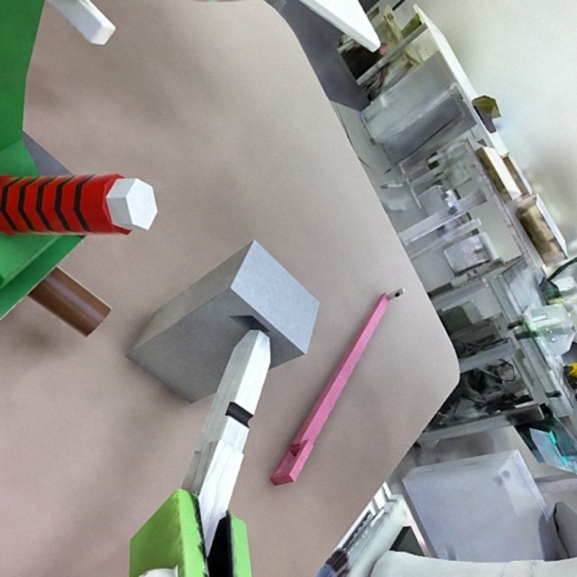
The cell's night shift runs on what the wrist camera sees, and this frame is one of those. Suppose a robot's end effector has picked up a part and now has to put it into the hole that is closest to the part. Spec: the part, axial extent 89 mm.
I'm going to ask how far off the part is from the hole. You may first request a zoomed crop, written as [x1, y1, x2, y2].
[160, 310, 350, 500]
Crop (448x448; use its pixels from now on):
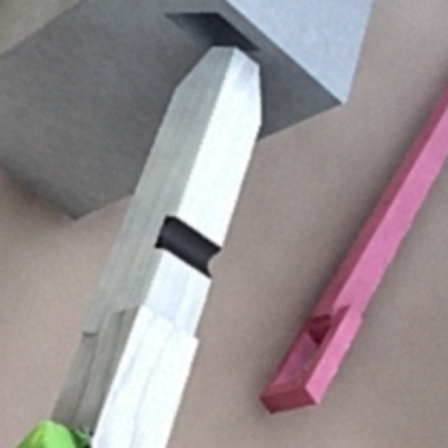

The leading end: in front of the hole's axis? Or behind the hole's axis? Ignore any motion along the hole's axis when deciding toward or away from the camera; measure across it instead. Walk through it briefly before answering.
Leading end at [236, 55], hole at [212, 32]
Gap along the axis ≈ 2.0 mm
Pushed straight in, it lands at [238, 47]
Its miss has a component of 4.8 px away from the viewer
Scale that way ≈ 3.33 px/mm
Offset = 4.8 / 3.33 = 1.4 mm
Answer: behind

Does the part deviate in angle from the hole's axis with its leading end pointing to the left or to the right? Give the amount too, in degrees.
left, 1°

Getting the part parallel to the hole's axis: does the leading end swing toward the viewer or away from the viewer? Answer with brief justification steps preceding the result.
Leading end at [236, 55]
50 mm back along its center line: [150, 296]
If it were straight, that would be at [147, 286]
The difference has a component of 8.9 px away from the viewer
At about 2.95 px/mm, that's 8.9 / 2.95 = 3.0 mm
Its back end leans asin(3.0 / 50) = 3° that way, so its leading end points toward the viewer
Answer: away
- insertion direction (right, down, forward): [0.23, -0.65, 0.72]
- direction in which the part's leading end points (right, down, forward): [0.23, -0.70, 0.68]
